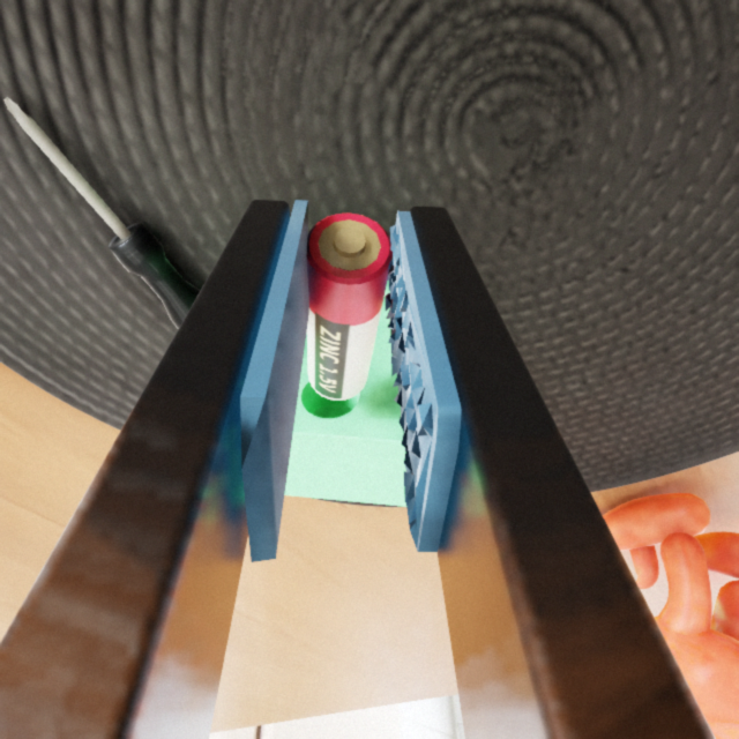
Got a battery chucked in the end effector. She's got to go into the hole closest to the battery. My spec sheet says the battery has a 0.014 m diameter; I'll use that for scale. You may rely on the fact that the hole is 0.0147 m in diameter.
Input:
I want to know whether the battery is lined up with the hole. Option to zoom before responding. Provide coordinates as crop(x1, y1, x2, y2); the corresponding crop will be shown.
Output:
crop(150, 200, 510, 560)
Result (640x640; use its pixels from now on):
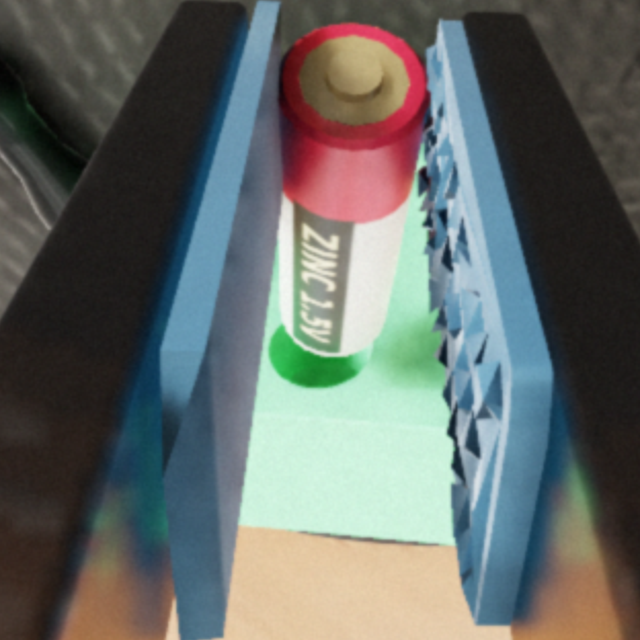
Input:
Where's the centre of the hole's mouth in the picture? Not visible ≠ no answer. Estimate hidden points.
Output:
[320, 347]
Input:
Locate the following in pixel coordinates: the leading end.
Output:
[333, 311]
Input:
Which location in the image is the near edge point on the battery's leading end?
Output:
[337, 360]
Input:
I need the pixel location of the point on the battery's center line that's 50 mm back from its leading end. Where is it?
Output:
[354, 76]
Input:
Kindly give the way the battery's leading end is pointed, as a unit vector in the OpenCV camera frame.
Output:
[-0.09, 0.43, 0.90]
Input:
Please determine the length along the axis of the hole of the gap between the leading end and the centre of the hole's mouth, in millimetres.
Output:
10.2 mm
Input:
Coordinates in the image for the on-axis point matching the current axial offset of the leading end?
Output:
[314, 298]
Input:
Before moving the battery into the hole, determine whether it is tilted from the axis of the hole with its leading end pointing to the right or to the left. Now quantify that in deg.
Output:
left, 4 deg
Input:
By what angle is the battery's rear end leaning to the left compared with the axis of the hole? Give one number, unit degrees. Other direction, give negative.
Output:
-4
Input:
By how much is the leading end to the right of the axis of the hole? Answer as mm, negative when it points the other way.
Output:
2.3
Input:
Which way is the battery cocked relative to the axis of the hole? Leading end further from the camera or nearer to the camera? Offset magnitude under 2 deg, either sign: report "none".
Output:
further
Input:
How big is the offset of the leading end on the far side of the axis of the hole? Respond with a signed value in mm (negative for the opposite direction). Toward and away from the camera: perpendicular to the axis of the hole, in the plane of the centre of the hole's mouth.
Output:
-2.7
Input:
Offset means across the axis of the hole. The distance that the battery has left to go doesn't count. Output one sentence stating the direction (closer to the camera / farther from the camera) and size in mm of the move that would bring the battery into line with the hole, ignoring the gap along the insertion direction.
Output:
Move it 2.7 mm farther from the camera.
